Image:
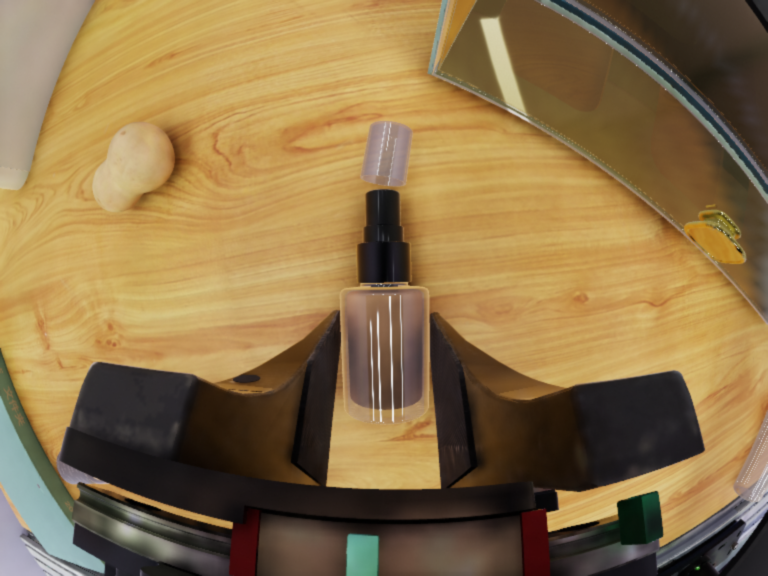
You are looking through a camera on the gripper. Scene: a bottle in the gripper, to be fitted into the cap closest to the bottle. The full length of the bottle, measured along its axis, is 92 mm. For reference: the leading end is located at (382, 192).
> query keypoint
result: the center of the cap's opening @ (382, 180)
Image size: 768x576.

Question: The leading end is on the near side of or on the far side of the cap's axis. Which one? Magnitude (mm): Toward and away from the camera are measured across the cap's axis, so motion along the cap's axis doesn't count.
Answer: 0 mm
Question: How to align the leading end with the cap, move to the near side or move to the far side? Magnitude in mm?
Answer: 0 mm
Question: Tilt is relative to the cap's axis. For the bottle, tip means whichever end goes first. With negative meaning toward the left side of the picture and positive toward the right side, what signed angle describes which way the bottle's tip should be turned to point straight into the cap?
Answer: +10°
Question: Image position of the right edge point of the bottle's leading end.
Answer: (400, 192)
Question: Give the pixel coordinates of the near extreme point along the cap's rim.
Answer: (383, 176)
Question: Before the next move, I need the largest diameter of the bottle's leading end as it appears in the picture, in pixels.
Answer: 35 px
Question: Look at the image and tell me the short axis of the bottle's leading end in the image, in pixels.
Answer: 8 px
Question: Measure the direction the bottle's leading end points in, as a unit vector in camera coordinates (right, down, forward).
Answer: [-0.02, -1.00, -0.03]
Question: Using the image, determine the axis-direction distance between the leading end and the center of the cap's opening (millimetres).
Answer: 5 mm
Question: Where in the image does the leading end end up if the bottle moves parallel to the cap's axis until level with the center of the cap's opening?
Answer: (384, 181)
